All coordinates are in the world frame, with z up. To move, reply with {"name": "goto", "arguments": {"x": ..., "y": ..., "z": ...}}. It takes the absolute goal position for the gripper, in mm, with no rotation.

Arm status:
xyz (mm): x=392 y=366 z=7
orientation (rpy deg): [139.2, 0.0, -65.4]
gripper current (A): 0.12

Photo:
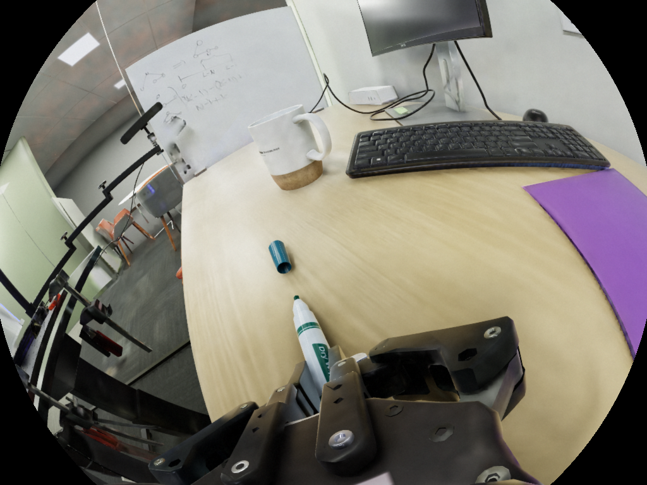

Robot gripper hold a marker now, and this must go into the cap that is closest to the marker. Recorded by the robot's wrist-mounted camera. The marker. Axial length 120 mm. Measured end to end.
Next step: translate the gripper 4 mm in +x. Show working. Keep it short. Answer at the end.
Now at x=392 y=366 z=7
Move by x=4 y=0 z=0
x: 392 + 4 = 396
y: 366 + 0 = 366
z: 7 + 0 = 7
=> {"name": "goto", "arguments": {"x": 396, "y": 366, "z": 7}}
